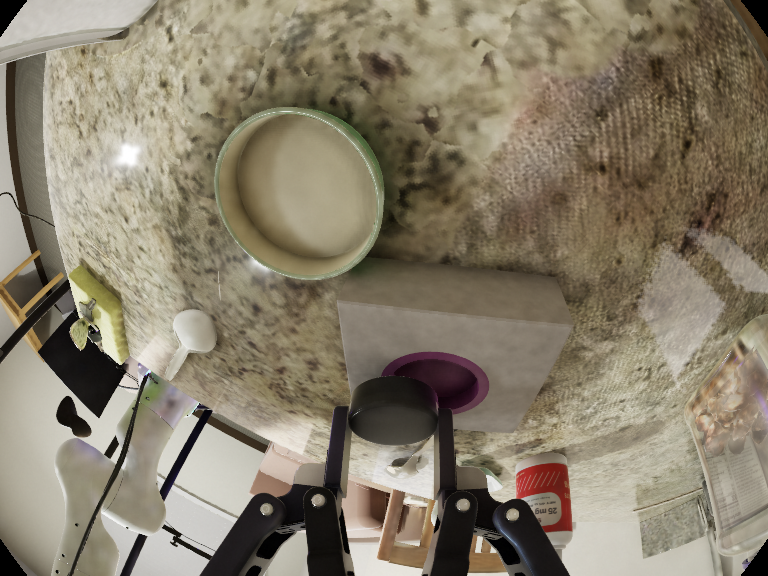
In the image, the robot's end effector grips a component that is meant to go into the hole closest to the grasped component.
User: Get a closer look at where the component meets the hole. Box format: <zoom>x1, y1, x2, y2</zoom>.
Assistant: <zoom>280, 250, 570, 540</zoom>
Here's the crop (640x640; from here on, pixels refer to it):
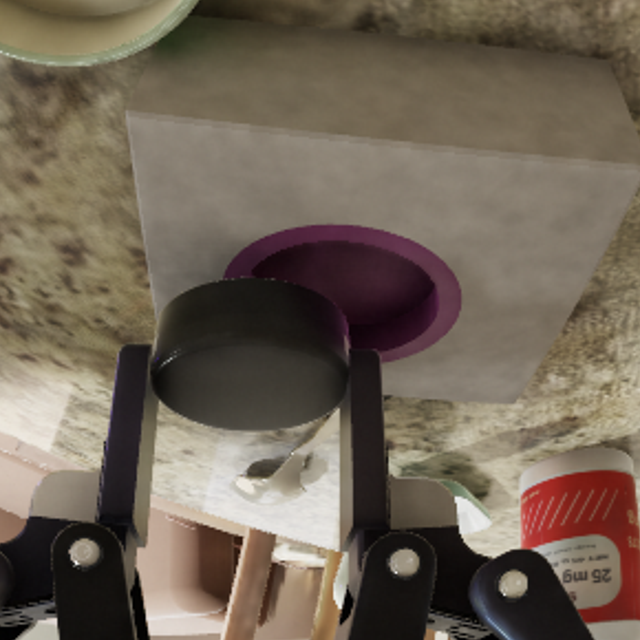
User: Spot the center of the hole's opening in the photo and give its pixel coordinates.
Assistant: (340, 304)
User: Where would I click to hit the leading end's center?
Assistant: (252, 333)
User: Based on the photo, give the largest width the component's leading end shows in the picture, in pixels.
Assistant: 191 px
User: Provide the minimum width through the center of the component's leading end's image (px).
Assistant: 103 px
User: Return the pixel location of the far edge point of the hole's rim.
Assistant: (329, 354)
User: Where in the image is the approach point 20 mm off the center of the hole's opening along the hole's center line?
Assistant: (331, 386)
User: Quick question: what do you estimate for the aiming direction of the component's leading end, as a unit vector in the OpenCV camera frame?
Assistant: [0.04, -0.59, 0.81]
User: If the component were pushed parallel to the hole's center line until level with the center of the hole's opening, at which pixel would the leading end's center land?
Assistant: (258, 303)
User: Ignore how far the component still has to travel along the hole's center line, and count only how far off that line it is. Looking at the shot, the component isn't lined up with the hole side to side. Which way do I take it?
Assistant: Right
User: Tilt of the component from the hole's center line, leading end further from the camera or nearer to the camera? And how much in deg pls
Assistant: further, 1°
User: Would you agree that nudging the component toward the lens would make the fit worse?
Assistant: No
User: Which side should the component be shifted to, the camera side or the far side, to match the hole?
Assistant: The camera side, 3.7 mm.
